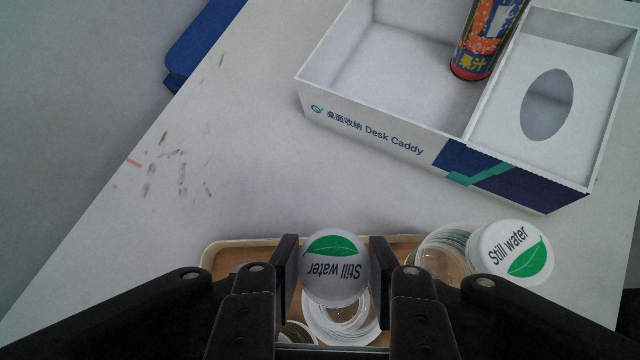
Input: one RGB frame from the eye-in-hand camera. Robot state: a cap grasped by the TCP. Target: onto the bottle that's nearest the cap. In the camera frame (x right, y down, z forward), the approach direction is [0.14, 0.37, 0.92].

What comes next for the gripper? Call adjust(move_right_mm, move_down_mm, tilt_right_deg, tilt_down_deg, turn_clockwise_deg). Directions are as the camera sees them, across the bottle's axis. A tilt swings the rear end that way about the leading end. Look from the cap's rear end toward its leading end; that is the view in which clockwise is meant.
adjust(0.2, 12.7, -5, 9, 0)

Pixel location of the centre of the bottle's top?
(335, 300)

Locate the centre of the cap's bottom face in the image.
(333, 270)

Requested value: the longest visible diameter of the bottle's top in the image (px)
59 px

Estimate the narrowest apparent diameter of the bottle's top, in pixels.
54 px

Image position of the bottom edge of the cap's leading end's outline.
(334, 308)

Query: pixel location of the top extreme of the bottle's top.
(335, 271)

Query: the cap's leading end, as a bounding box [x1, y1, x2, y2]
[299, 237, 368, 308]

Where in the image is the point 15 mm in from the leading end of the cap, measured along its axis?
(333, 261)

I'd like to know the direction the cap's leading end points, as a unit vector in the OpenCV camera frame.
[0.05, 0.52, 0.85]

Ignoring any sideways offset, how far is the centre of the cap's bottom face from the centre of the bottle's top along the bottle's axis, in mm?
Hard to tell when looking along the axis: roughly 0 to 11 mm. A side view would settle it.

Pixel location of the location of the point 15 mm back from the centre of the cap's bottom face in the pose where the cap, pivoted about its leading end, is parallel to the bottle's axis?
(330, 267)

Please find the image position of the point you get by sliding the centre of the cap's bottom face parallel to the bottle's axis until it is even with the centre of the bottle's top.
(334, 271)
